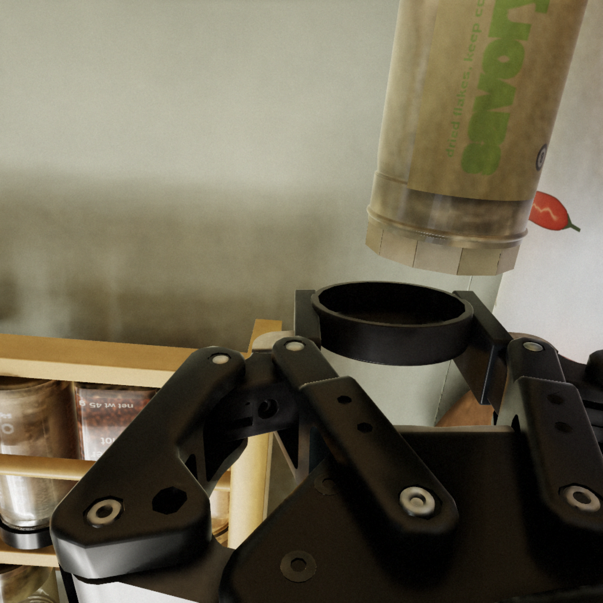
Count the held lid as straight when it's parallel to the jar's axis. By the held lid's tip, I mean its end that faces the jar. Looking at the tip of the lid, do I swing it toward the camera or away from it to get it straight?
Toward
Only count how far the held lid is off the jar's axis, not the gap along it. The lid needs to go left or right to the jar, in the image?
Right
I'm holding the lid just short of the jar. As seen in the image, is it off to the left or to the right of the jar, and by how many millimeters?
To the left, 11.4 mm
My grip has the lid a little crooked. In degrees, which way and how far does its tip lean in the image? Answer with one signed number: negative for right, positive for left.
5°
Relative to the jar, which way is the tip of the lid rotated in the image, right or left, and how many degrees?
Left, 5 degrees
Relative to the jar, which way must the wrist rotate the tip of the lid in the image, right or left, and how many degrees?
Right, 5 degrees
